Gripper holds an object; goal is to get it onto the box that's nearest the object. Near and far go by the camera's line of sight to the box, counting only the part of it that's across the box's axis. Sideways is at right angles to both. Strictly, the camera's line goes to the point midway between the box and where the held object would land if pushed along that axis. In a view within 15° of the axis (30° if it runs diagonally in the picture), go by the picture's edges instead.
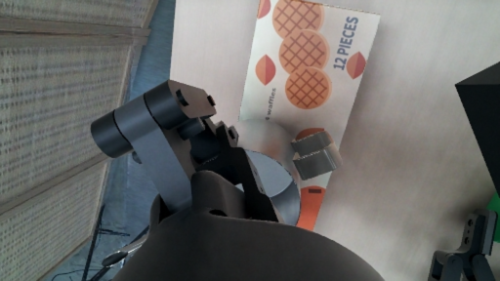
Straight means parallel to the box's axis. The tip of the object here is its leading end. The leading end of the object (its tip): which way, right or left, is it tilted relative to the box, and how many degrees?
Left, 5°
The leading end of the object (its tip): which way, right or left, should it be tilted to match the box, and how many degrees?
Right, 5°
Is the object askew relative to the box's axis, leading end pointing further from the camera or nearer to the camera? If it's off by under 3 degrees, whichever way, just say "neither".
Further
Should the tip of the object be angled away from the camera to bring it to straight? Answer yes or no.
no
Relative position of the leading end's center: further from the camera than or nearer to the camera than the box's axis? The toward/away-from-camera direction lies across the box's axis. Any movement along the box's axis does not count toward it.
Further
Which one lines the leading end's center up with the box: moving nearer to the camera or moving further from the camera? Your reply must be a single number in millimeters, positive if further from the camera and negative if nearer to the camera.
-17
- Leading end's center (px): [255, 161]
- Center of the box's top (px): [283, 147]
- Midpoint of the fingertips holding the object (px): [248, 187]
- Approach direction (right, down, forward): [0.25, -0.30, 0.92]
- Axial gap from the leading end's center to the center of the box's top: 12 mm
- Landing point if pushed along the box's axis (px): [258, 156]
